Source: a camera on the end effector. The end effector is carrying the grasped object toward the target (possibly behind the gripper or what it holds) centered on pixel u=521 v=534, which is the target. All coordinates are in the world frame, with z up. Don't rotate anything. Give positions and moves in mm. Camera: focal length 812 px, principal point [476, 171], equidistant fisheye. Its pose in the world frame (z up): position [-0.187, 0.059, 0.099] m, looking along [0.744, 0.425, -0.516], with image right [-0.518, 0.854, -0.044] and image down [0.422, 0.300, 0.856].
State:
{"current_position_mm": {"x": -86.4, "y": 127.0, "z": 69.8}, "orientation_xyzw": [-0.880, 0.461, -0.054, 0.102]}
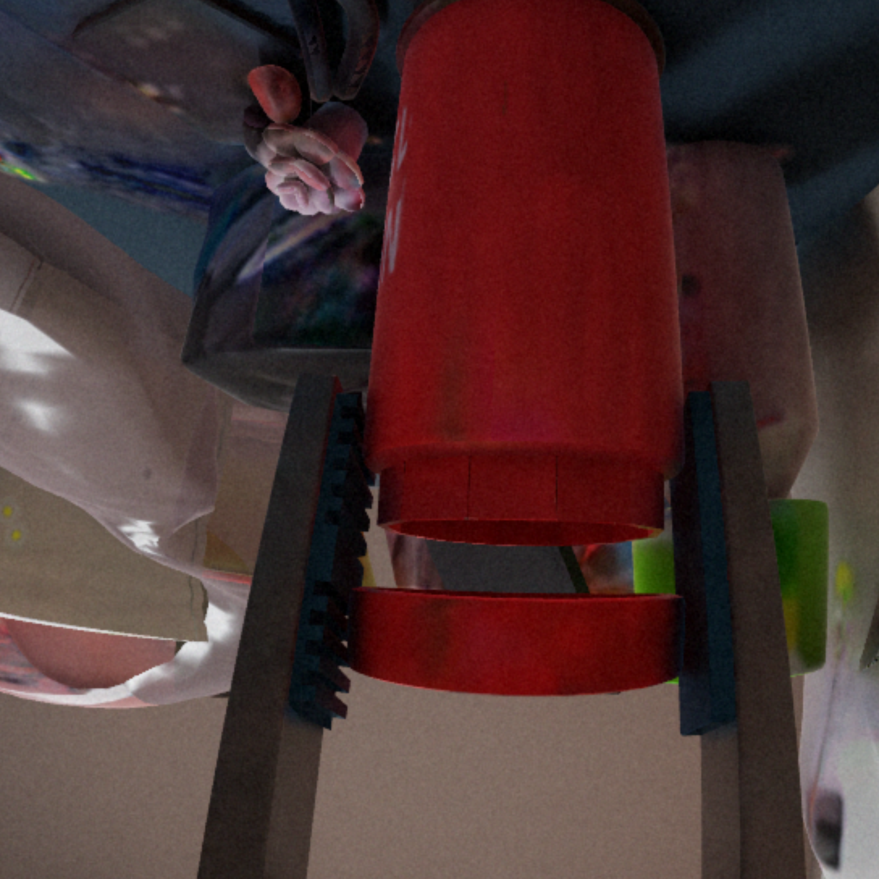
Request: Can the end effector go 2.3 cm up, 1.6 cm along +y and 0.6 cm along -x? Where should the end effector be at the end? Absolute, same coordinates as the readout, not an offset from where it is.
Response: {"x": -92.4, "y": 143.0, "z": 92.8}
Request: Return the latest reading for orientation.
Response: [-0.880, 0.461, -0.054, 0.102]
